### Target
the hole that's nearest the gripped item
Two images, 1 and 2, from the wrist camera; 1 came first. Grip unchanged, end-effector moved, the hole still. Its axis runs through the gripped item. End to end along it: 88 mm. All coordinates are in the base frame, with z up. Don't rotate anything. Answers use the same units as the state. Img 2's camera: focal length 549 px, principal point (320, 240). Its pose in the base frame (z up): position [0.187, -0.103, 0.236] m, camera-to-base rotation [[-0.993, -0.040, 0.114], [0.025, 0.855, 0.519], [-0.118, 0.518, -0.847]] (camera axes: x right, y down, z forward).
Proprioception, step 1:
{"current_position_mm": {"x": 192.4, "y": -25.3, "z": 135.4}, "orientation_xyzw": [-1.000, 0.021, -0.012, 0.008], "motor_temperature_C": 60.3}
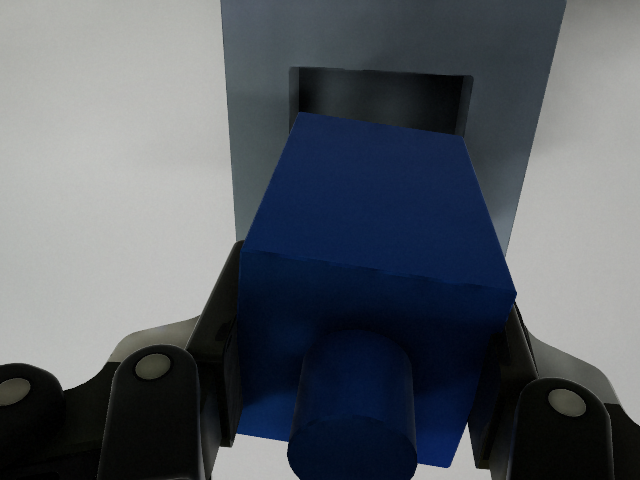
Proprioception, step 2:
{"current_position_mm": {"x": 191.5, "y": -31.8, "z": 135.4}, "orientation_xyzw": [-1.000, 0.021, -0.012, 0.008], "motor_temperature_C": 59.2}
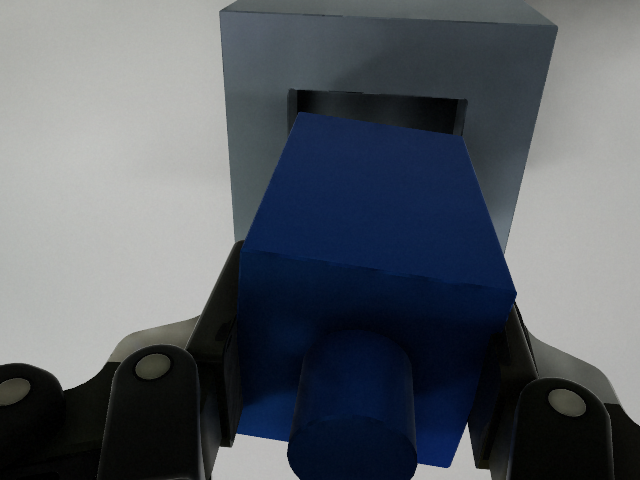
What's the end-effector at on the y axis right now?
-31.8

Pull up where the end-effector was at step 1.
{"x": 192.4, "y": -25.3, "z": 135.4}
